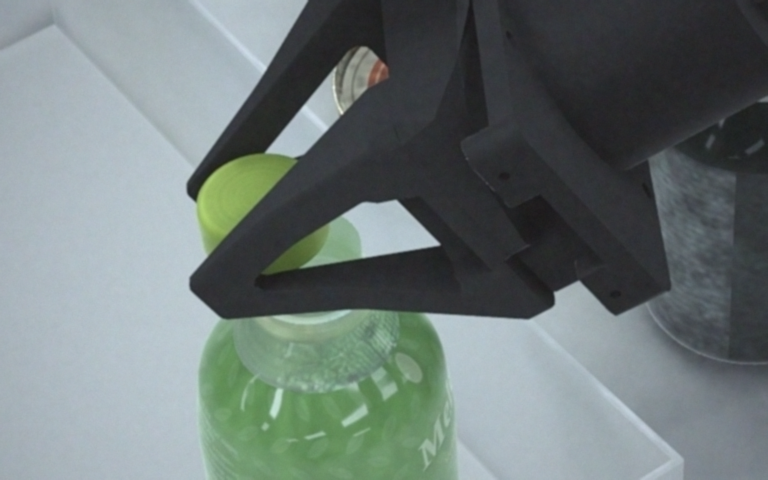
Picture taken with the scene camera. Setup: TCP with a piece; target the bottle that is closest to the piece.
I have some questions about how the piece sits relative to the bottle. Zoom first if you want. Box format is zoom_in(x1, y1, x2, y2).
zoom_in(100, 90, 460, 450)
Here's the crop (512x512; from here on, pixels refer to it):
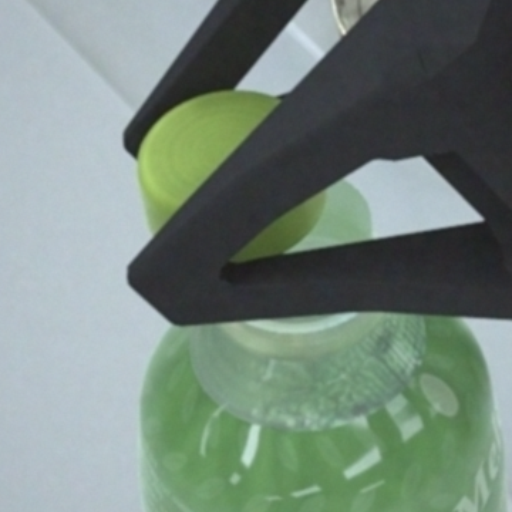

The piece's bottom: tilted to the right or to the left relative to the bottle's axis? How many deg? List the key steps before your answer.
Bottom at (235, 200)
10 mm back along its center line: (226, 158)
If it were straight, that would be at (230, 158)
The difference has a component of 3.5 px to the left
At about 6.16 px/mm, that's 3.5 / 6.16 = 0.6 mm
Its tail end leans asin(0.6 / 10) = 3° that way, so its bottom points to the right
Final answer: 3° right

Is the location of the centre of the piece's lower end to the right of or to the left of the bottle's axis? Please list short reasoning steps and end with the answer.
Bottom at (235, 200), bottle at (294, 224)
Gap along the axis ≈ 7.1 mm
Pushed straight on, it lands at (239, 229)
Its miss has a component of 55.2 px to the left
Scale that way ≈ 6.04 px/mm
Offset = 55.2 / 6.04 = 9.1 mm
Final answer: left

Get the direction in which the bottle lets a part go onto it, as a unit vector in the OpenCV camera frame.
[0.06, 0.68, 0.73]

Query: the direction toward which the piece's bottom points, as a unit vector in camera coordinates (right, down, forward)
[0.12, 0.68, 0.73]

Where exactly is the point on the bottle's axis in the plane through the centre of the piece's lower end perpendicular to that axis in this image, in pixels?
(291, 195)

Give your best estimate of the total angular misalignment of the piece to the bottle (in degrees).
3
